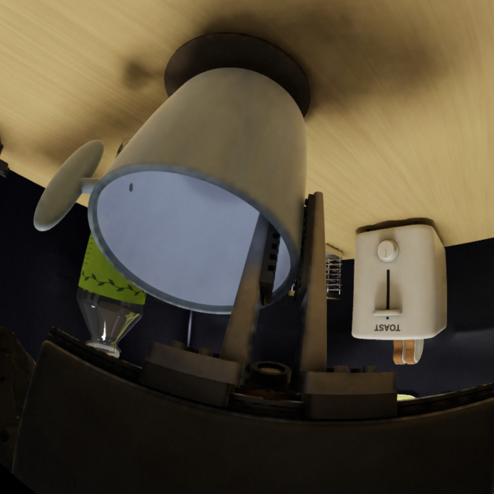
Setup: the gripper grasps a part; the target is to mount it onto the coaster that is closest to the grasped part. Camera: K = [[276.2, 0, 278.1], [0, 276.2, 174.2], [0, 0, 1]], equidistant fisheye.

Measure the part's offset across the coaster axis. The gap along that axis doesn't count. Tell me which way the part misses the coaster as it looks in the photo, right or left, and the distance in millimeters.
Right, 5.6 millimeters
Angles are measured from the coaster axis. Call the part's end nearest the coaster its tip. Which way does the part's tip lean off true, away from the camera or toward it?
Away
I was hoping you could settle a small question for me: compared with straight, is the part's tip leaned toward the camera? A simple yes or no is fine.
No
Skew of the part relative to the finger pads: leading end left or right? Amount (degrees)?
3.4° left
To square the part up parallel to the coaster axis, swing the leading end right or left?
left
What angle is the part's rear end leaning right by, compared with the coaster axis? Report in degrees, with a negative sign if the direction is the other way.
-5.7
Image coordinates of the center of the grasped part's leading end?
x=232, y=139
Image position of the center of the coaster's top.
x=234, y=97
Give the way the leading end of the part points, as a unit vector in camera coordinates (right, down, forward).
[0.05, -0.55, 0.83]
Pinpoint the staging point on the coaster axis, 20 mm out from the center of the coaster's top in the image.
x=228, y=119
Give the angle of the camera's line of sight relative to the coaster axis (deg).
48.4
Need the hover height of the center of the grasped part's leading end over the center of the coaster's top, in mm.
33.4
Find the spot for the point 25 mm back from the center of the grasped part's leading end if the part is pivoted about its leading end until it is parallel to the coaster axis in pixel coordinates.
x=224, y=175
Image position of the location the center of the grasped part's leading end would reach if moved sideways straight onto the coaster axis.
x=224, y=136
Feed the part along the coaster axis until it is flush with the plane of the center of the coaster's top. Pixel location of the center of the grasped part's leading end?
x=242, y=99
